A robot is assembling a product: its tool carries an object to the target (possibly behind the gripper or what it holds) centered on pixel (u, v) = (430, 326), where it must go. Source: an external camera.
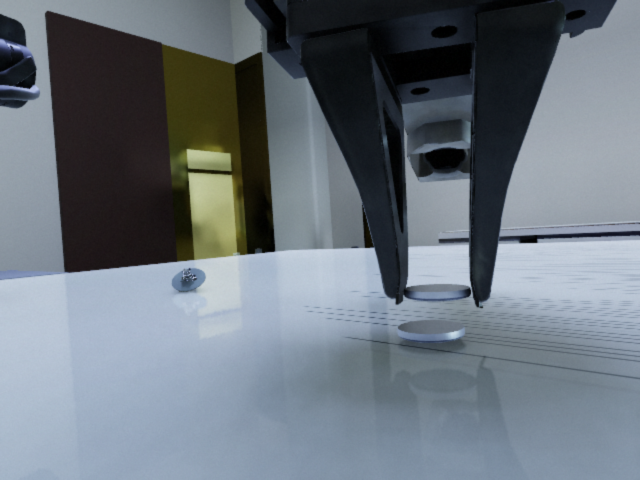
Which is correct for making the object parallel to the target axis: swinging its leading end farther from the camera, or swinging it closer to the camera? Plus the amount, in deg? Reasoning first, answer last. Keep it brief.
If it were straight, the object would be seen about 81° from end-on
It's seen about 82° from end-on
Its top leans 82 - 81 = 1° farther from the camera, so its leading end points closer to the camera
Answer: farther, 1 degree

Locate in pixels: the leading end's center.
(437, 297)

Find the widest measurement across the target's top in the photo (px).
67 px

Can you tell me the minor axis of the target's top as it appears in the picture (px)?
14 px

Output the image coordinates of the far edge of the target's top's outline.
(430, 319)

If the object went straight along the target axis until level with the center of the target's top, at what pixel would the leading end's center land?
(438, 324)

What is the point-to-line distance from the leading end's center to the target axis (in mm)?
3.2 mm
